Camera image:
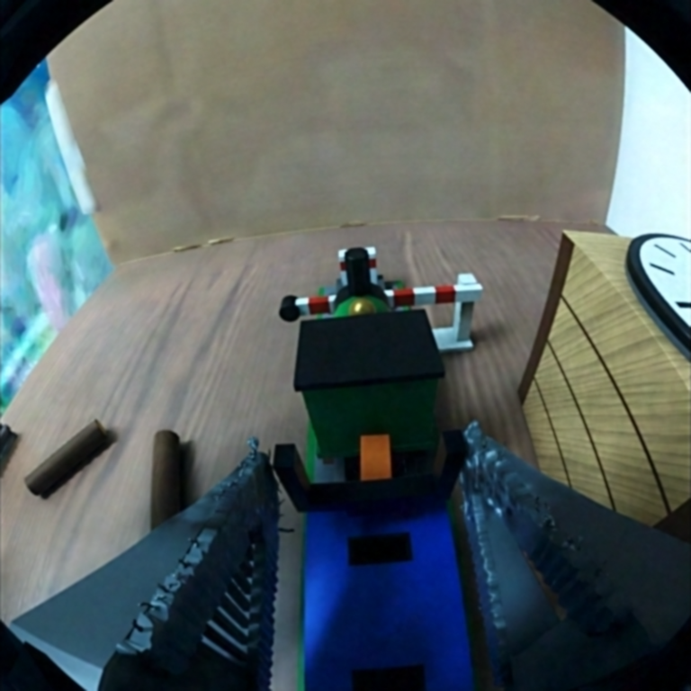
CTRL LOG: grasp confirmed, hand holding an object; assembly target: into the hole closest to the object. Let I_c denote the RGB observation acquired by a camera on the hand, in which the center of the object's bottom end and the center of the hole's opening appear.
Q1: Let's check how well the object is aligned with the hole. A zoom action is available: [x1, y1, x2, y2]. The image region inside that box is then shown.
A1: [270, 410, 450, 590]
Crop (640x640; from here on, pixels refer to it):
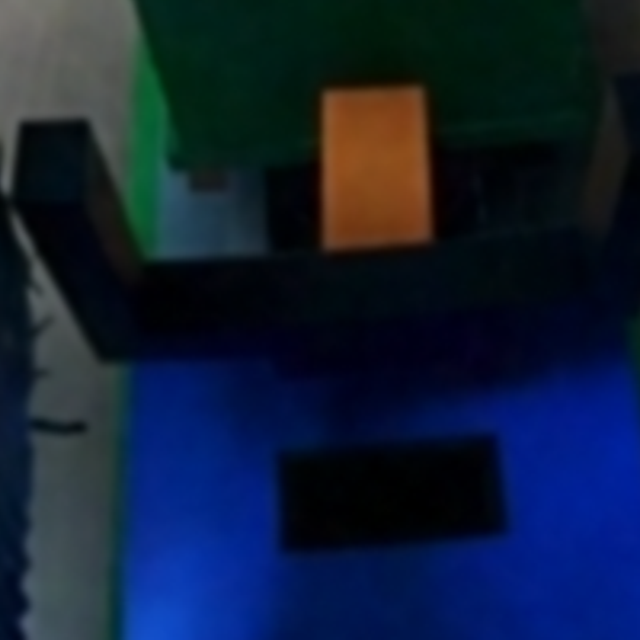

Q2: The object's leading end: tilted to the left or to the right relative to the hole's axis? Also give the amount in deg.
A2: 0°

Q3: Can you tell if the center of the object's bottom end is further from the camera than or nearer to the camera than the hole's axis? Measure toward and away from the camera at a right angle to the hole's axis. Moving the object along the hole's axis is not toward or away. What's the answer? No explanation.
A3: Further

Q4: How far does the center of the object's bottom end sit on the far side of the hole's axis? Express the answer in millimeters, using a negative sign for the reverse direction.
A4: +14.8

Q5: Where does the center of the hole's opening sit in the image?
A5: [390, 494]

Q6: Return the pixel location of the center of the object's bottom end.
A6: [370, 348]

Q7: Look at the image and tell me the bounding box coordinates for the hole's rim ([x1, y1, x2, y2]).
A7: [285, 441, 498, 544]

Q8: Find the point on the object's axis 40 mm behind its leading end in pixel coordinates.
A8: [354, 160]

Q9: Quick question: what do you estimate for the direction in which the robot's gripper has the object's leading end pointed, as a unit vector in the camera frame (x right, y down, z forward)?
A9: [0.10, 0.75, 0.65]

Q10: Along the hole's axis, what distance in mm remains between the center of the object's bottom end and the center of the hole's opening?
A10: Hard to tell when looking along the axis: about 4 to 18 mm. A look from the side would settle it.

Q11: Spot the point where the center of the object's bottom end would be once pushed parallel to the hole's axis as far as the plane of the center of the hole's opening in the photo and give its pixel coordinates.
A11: [372, 370]
